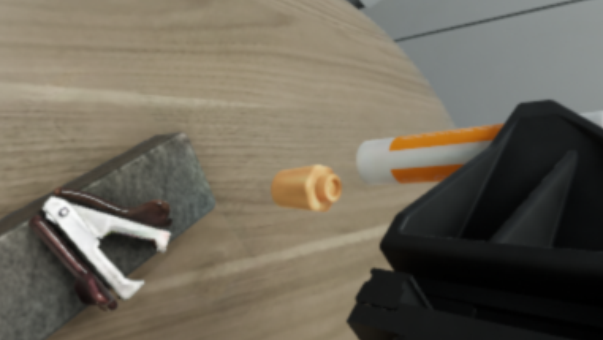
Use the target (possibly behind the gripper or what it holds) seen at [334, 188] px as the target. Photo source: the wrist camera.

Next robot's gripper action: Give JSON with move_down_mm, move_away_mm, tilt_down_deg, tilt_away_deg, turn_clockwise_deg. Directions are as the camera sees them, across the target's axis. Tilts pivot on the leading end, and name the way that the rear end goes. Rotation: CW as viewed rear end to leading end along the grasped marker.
{"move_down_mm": 9.6, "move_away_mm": -8.4, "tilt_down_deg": 2, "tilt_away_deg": 3, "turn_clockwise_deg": 0}
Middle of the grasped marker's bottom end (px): (369, 162)
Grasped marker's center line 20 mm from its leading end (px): (410, 159)
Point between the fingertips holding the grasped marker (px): (547, 125)
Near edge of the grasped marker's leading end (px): (355, 162)
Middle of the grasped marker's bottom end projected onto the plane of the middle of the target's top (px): (346, 163)
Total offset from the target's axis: 12.7 mm
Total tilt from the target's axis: 3 degrees
